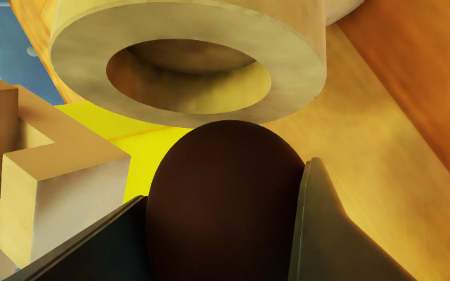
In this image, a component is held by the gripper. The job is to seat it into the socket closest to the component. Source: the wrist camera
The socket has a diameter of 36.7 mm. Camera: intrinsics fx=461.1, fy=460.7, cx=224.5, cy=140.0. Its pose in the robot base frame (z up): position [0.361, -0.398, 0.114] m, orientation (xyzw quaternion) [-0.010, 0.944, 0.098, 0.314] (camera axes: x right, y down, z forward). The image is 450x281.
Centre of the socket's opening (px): (189, 82)
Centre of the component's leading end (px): (219, 121)
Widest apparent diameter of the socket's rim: 165 px
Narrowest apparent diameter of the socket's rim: 74 px
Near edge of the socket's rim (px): (189, 39)
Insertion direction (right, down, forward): [0.05, -0.94, 0.33]
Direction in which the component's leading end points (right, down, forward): [-0.14, -0.98, 0.11]
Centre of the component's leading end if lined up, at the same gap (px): (187, 111)
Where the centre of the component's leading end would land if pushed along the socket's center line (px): (221, 93)
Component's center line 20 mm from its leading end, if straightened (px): (215, 207)
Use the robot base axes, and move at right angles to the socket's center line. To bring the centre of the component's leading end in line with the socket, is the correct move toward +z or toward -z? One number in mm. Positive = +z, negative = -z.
7.6
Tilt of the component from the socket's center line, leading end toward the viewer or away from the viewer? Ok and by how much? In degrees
12 degrees toward
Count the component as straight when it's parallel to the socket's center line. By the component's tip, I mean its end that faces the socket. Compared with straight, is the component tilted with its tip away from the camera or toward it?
It's tilted with its tip toward the camera.
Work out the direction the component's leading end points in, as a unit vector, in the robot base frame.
[0.26, -0.95, -0.18]
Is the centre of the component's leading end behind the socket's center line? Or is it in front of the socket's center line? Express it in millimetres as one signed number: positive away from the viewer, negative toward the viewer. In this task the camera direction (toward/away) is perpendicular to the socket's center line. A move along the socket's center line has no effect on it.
4.7
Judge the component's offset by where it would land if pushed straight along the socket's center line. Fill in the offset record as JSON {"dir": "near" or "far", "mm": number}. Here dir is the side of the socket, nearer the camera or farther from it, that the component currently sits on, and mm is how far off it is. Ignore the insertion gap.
{"dir": "far", "mm": 4.7}
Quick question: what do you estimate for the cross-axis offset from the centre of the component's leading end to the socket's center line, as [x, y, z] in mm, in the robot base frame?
[3.1, -3.2, 7.6]
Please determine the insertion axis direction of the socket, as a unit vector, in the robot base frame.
[0.23, -0.86, -0.45]
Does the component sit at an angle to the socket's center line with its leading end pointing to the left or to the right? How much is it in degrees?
12 degrees left
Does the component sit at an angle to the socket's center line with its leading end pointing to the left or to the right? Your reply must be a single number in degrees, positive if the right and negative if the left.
-12
